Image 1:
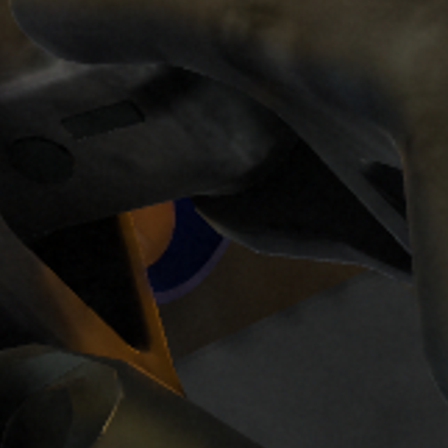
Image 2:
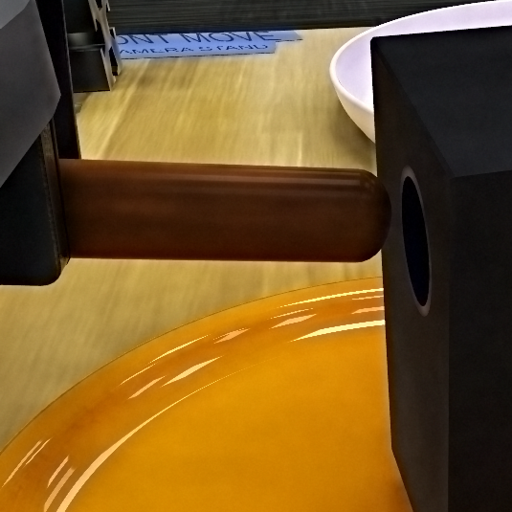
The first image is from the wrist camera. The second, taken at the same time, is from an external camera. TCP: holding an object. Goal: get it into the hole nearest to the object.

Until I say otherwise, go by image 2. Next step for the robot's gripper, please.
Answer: Tilt the object's tail end 10° toward the bottom of the picture and 4° nearer to the camera, pivoting on its leading end. Shift the object 4.0 mm toward the bottom of the picture and 3.2 mm further from the camera. Then slide it straight in.
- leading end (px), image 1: [153, 238]
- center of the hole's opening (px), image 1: [180, 221]
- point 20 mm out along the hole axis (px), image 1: [57, 112]
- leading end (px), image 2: [391, 217]
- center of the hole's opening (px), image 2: [415, 242]
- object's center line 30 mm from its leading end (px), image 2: [168, 209]
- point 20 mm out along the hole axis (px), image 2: [277, 262]
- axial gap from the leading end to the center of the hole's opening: 3.4 mm
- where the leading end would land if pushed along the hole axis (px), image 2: [415, 214]
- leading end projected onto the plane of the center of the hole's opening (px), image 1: [174, 257]
